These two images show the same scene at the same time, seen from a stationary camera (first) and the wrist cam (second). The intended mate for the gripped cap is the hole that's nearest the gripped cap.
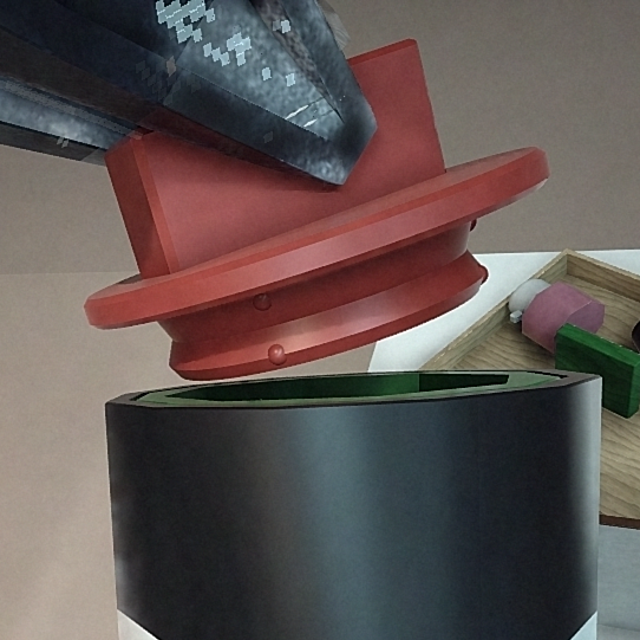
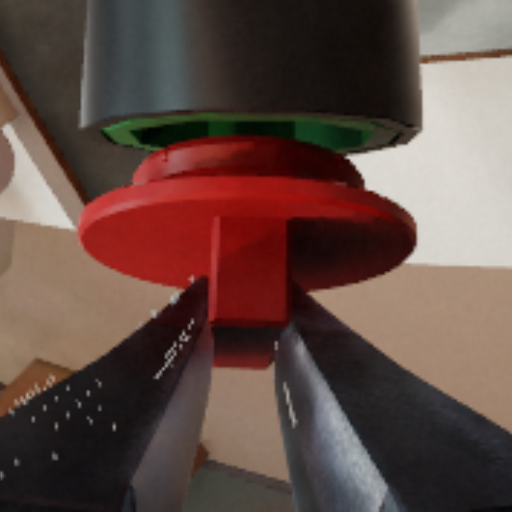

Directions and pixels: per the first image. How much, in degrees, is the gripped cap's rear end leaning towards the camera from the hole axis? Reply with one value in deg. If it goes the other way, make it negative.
10
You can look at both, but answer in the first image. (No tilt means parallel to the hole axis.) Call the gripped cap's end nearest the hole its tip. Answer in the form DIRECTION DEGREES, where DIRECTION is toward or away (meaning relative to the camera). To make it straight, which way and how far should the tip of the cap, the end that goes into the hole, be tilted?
toward 10
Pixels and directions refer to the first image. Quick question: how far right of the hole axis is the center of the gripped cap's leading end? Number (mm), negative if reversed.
-1.5
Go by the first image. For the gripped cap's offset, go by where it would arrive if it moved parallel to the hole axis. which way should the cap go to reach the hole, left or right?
right
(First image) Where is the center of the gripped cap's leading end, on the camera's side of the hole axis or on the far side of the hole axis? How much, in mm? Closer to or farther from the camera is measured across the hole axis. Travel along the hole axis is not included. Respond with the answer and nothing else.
camera's side, 1.3 mm
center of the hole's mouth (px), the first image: (333, 385)
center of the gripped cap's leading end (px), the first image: (320, 329)
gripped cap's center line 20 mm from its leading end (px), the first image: (280, 180)
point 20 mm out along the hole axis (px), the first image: (329, 234)
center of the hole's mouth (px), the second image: (250, 140)
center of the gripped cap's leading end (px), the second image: (249, 180)
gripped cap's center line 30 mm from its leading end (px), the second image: (243, 344)
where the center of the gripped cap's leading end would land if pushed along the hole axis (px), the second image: (249, 138)
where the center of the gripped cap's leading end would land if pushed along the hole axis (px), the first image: (321, 386)
